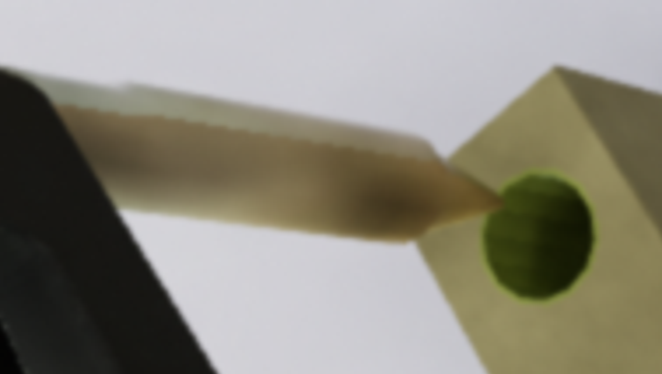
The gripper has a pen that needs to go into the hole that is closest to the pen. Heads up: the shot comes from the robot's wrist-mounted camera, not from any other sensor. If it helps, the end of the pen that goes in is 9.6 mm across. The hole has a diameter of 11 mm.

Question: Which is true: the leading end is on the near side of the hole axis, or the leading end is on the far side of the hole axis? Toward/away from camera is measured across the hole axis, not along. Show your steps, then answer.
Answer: Leading end at (500, 202), hole at (537, 236)
Gap along the axis ≈ 0.8 mm
Pushed straight in, it lands at (505, 203)
Its miss has a component of 37.4 px to the far side
Scale that way ≈ 9.94 px/mm
Offset = 37.4 / 9.94 = 3.8 mm
Final answer: far side

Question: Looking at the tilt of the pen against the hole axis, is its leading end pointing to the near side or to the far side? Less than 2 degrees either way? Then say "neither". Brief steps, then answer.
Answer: If it were straight, the pen would be seen about 35° from end-on
It's seen about 38° from end-on
Its back end leans 38 - 35 = 3° to the far side, so its leading end points to the near side
Final answer: near side

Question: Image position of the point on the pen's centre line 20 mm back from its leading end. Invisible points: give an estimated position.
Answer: (344, 179)

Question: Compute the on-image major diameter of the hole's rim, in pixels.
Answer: 126

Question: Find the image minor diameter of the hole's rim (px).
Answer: 109

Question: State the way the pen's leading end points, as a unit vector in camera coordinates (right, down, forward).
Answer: [0.79, 0.13, 0.60]

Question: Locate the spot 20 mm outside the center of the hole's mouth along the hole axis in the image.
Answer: (394, 211)

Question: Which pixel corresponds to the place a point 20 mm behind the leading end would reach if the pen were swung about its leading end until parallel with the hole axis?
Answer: (356, 175)
